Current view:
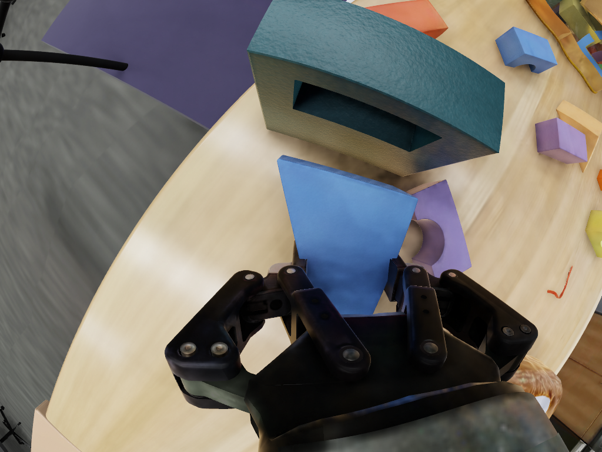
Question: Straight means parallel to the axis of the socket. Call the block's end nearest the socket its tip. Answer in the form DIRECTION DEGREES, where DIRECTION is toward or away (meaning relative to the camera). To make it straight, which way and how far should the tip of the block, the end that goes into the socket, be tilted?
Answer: away 14

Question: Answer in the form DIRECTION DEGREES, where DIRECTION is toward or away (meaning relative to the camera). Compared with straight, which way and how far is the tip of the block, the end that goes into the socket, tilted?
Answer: toward 14

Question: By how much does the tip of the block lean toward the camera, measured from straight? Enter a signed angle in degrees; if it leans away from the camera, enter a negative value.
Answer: 14°

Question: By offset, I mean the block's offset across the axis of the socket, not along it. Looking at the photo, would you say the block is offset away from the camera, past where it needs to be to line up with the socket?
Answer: Yes

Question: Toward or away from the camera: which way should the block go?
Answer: Toward the camera
